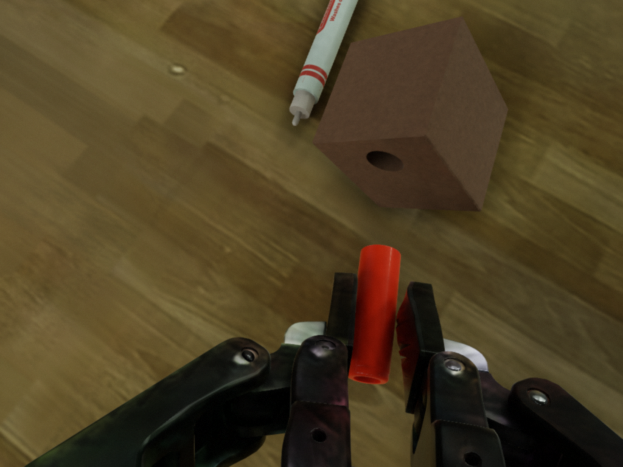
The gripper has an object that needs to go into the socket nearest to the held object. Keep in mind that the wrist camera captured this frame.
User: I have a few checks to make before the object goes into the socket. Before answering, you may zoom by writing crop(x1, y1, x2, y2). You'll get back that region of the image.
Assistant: crop(230, 70, 540, 380)
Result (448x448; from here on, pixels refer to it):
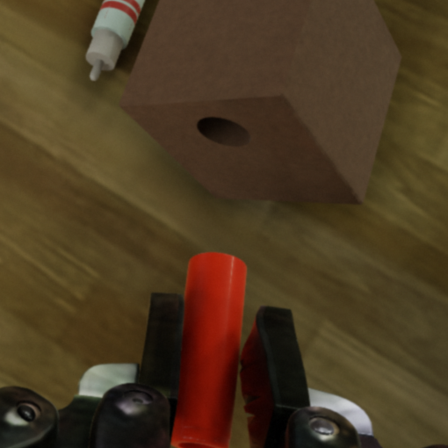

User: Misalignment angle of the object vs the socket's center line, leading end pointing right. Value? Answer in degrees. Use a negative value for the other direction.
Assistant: -10

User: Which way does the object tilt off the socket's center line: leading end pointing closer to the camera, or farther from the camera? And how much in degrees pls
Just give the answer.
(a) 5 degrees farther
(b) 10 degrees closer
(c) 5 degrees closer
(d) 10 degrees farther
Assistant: d

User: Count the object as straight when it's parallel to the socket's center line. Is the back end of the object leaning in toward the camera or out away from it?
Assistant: toward

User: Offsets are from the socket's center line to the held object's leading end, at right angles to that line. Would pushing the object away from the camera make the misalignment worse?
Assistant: No

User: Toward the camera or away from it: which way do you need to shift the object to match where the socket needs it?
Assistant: Away

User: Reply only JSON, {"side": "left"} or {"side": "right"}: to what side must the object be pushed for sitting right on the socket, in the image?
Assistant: {"side": "left"}

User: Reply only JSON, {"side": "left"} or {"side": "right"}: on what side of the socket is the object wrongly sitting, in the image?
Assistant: {"side": "right"}

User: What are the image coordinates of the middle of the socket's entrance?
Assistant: [223, 132]

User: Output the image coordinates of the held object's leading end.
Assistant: [217, 265]

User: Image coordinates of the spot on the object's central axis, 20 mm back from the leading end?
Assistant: [209, 340]

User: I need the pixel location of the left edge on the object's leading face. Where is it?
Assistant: [188, 260]

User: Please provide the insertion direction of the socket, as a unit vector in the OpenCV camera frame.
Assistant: [0.33, -0.90, 0.27]

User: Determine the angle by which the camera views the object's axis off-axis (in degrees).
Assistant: 64

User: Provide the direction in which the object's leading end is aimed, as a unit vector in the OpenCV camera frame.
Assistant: [0.16, -0.88, 0.45]

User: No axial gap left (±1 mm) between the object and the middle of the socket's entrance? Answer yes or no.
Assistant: No

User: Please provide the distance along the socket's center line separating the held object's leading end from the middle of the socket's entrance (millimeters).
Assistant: 37

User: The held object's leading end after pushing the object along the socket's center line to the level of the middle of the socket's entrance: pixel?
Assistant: [258, 136]

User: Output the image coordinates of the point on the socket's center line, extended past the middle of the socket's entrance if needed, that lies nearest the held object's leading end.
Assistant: [181, 257]

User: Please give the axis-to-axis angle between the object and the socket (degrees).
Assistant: 14
